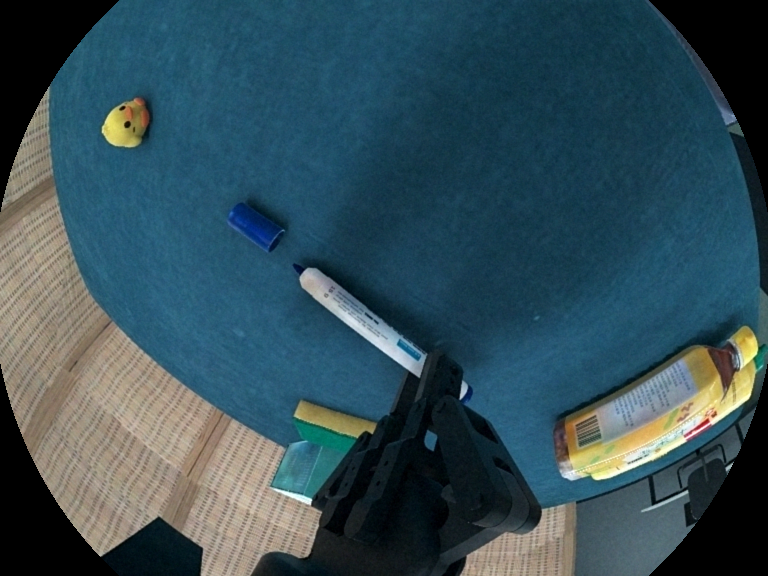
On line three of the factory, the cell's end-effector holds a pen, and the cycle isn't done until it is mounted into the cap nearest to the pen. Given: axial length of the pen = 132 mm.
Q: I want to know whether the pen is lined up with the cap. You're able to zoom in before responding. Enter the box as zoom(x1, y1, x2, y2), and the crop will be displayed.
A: zoom(240, 220, 340, 320)
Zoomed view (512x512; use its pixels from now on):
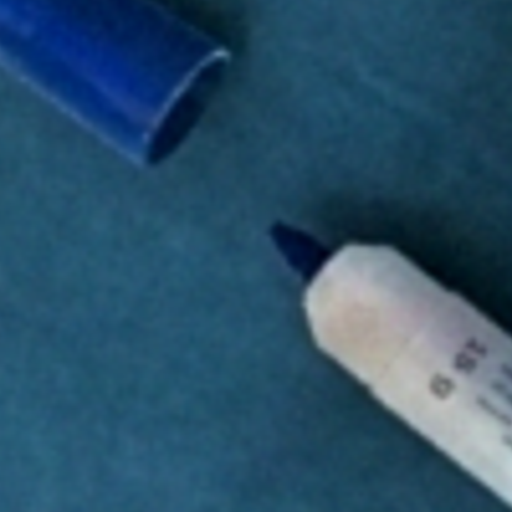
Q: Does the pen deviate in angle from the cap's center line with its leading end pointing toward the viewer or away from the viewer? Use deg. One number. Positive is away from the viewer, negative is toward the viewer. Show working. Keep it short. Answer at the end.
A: If it were straight, the pen would be seen about 82° from end-on
It's seen about 77° from end-on
Its back end leans 82 - 77 = 5° toward the viewer, so its leading end points away from the viewer
Answer: 5
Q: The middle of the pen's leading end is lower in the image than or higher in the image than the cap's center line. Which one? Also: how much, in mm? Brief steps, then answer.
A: Leading end at (272, 228), cap at (187, 110)
Gap along the axis ≈ 13.8 mm
Pushed straight in, it lands at (173, 160)
Its miss has a component of 49.5 px toward the bottom of the picture
Scale that way ≈ 9.31 px/mm
Offset = 49.5 / 9.31 = 5.3 mm
Answer: lower, 5.3 mm
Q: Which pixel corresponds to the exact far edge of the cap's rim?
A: (198, 119)
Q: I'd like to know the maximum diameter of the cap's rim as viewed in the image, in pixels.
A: 130 px
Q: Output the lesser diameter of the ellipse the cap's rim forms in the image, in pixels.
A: 31 px
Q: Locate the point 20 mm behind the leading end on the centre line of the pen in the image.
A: (411, 342)
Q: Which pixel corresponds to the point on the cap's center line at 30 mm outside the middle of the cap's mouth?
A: (419, 266)
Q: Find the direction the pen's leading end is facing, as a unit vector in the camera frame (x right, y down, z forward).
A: [-0.78, -0.62, -0.08]
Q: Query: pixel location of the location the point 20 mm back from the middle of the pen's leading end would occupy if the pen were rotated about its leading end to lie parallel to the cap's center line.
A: (422, 328)
